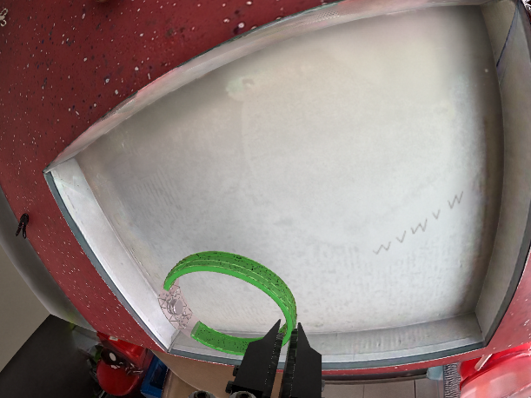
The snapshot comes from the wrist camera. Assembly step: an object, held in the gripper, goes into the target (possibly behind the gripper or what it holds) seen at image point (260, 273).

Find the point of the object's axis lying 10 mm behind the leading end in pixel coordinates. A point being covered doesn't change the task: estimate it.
[223, 315]

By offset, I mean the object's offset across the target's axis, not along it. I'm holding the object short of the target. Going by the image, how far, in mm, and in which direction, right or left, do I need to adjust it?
9.2 mm, right

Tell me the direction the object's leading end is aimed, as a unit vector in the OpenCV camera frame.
[0.23, -0.43, 0.87]

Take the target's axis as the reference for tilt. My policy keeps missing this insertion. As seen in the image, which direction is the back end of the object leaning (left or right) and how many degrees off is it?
Right, 2 degrees

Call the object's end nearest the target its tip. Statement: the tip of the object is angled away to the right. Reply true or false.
false

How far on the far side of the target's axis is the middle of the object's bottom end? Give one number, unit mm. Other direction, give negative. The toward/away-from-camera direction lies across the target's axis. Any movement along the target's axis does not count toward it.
+23.9

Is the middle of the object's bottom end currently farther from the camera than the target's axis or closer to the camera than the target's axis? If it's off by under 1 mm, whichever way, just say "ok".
farther

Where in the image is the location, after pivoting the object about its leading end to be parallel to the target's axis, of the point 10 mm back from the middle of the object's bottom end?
[222, 316]

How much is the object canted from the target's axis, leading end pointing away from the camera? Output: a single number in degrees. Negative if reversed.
+5

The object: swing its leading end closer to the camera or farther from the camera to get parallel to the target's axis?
closer

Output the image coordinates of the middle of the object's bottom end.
[228, 302]

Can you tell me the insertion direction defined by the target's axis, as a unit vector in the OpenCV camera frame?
[0.29, -0.49, 0.82]

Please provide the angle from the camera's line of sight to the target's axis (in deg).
47°

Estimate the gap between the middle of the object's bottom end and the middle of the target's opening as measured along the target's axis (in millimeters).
8.9 mm

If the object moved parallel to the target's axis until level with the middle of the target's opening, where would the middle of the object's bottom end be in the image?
[233, 291]

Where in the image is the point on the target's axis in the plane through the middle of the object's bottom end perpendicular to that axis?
[255, 285]
